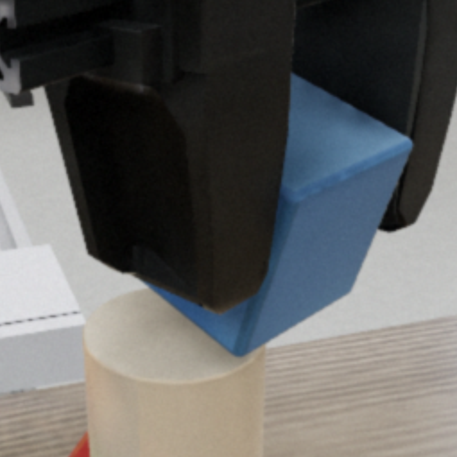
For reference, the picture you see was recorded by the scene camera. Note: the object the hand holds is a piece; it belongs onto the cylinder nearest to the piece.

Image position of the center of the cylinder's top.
(173,328)
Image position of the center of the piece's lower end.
(231,275)
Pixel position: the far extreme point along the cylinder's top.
(175,284)
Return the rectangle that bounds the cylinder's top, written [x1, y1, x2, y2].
[81, 284, 266, 380]
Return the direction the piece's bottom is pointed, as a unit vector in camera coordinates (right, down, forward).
[-0.14, 0.79, 0.60]
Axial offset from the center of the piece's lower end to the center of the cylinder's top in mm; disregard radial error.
4 mm
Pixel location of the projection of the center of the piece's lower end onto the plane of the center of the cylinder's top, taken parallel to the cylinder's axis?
(230,298)
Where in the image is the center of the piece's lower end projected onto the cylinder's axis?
(172,304)
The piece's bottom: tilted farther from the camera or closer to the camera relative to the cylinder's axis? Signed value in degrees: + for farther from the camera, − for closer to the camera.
+10.8
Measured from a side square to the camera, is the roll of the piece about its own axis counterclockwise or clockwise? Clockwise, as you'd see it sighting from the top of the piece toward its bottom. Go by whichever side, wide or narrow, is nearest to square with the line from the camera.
clockwise
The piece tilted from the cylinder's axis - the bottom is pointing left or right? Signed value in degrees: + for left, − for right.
+12.9
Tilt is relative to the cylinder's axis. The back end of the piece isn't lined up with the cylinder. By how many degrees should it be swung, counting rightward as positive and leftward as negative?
-12.9°
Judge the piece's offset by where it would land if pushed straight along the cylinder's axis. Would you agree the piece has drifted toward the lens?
No
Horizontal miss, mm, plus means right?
9 mm
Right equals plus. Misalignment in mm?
9 mm
